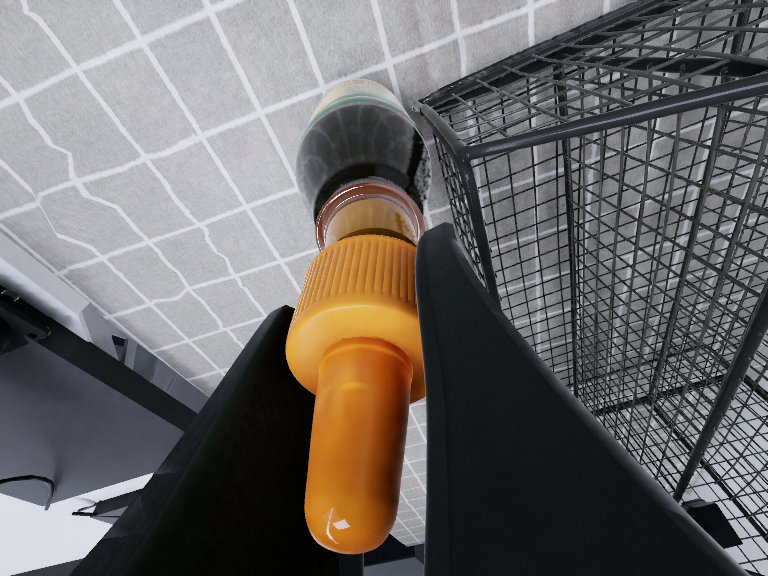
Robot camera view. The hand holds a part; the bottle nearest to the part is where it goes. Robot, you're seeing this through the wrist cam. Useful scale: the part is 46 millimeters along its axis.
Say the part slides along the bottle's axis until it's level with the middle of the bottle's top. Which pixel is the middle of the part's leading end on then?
[372, 275]

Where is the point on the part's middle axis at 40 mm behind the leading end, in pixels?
[353, 491]

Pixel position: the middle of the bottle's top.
[373, 273]

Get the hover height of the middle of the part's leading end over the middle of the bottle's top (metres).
0.008 m

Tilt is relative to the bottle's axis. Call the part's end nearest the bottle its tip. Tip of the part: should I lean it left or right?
Left.

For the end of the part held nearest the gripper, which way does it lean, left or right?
left

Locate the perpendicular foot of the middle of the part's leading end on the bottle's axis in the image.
[375, 294]

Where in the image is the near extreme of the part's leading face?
[368, 233]

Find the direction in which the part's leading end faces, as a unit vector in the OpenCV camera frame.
[0.04, -0.61, 0.79]

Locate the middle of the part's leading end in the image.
[374, 296]

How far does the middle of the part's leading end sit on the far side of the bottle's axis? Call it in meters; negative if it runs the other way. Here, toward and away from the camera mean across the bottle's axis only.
0.000

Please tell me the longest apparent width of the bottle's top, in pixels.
103 px

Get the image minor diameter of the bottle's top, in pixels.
83 px
